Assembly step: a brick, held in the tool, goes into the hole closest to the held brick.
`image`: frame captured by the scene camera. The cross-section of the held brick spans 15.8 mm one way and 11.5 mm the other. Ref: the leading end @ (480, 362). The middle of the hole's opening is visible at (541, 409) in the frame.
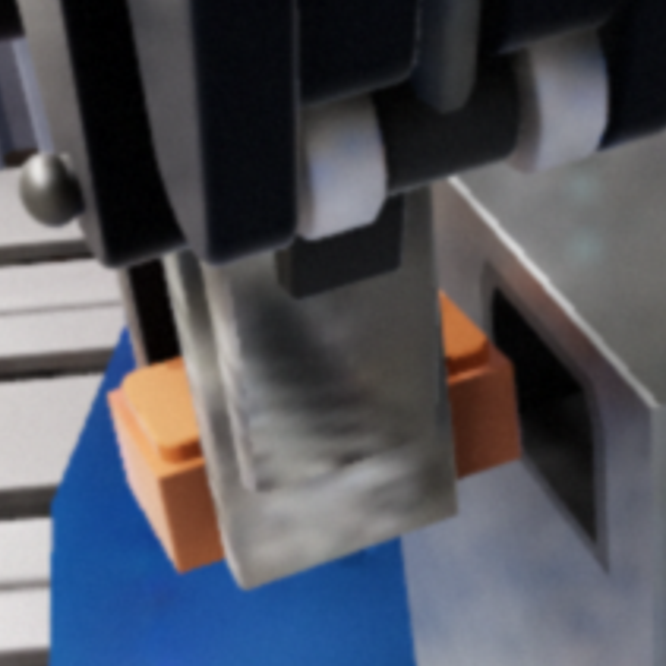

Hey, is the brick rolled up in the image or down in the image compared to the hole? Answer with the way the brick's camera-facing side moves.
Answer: Up
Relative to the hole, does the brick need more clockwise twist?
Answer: Yes.
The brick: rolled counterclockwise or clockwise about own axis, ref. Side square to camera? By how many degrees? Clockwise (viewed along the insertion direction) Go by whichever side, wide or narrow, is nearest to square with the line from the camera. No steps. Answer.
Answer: Clockwise, 32°
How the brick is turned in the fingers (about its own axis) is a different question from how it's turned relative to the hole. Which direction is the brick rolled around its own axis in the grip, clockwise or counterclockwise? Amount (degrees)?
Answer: Counterclockwise, 6°
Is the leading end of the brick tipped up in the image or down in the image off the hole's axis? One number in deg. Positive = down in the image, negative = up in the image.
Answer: 0
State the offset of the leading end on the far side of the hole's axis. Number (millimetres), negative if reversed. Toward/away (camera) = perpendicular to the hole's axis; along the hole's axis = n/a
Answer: 0.3
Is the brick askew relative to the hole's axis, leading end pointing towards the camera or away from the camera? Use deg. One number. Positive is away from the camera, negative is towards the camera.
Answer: 1
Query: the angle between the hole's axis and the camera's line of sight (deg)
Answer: 72°
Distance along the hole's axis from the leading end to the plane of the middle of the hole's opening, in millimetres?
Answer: 4.1 mm
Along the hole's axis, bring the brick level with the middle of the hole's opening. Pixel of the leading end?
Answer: (521, 349)
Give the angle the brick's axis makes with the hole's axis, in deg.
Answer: 1°
